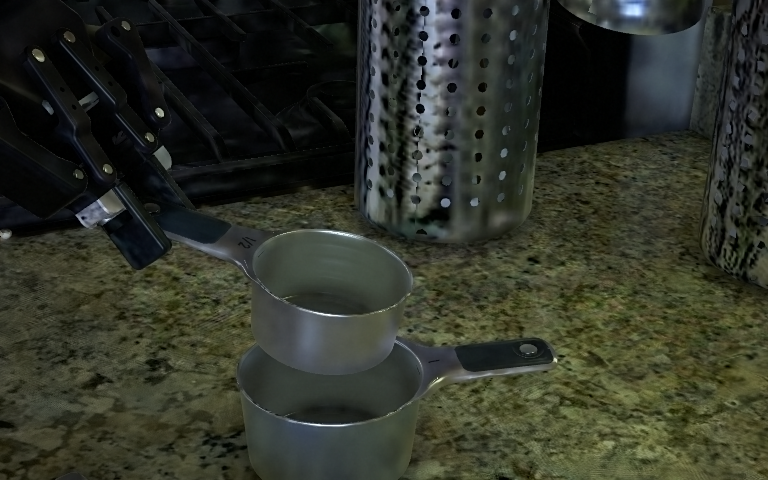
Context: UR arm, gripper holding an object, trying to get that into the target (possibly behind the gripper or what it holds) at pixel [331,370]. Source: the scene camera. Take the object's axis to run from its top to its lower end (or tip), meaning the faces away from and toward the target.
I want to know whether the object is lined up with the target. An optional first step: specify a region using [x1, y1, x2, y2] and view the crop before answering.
[140, 80, 540, 480]
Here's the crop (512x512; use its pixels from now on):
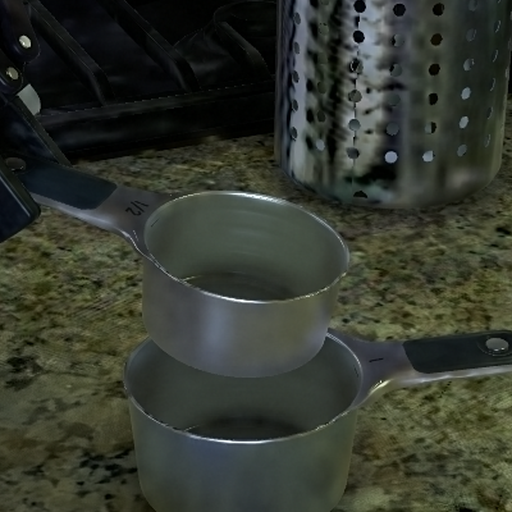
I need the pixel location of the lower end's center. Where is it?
(233, 325)
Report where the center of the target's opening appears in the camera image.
(244, 372)
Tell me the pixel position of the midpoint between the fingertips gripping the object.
(38, 210)
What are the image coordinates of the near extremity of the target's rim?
(244, 439)
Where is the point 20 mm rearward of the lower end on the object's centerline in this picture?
(240, 278)
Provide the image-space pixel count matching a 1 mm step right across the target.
2.8
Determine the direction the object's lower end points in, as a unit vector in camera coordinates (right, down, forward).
[-0.15, 0.86, 0.49]
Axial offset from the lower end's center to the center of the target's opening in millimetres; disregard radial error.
16.4 mm
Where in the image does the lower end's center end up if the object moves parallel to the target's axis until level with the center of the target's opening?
(233, 364)
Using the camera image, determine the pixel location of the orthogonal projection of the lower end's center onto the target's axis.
(245, 333)
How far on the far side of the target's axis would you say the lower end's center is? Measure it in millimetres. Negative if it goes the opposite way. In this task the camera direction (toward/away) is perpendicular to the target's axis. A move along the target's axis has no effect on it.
5.2
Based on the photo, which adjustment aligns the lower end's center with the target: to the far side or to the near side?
Near side
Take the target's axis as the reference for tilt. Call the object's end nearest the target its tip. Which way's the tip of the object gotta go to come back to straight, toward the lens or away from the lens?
Toward
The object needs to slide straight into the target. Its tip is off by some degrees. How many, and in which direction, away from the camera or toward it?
3 degrees, away from the camera.
